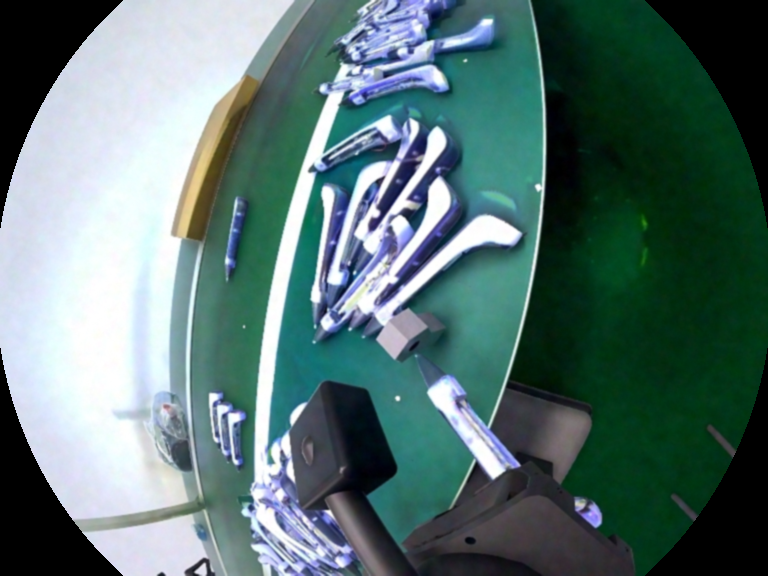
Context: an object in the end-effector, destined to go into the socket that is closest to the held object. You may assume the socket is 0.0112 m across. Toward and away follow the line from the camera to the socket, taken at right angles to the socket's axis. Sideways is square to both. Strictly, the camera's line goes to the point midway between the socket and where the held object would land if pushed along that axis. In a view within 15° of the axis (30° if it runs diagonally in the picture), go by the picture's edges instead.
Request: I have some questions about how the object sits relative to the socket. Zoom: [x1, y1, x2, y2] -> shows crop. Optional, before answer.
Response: [380, 310, 480, 410]
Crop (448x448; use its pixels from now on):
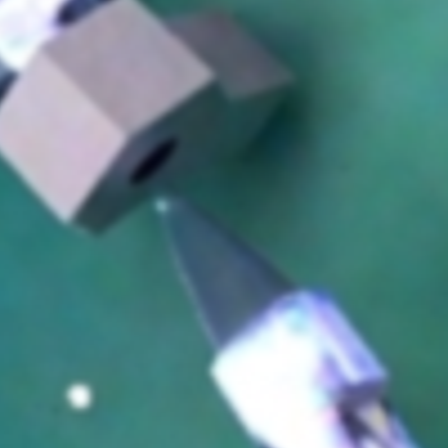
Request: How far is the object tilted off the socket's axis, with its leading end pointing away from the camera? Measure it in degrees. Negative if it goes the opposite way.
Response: 12
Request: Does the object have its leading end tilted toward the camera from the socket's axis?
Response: no
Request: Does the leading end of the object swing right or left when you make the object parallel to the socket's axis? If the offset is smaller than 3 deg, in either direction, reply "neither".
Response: left
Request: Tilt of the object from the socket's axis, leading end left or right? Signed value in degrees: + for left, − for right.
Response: -5
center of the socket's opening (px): (153, 161)
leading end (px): (157, 185)
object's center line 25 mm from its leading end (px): (243, 291)
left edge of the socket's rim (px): (130, 184)
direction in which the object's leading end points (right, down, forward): [-0.50, -0.57, 0.65]
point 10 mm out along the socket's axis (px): (193, 201)
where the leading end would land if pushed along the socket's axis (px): (143, 171)
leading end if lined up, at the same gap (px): (167, 175)
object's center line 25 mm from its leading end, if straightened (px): (258, 288)
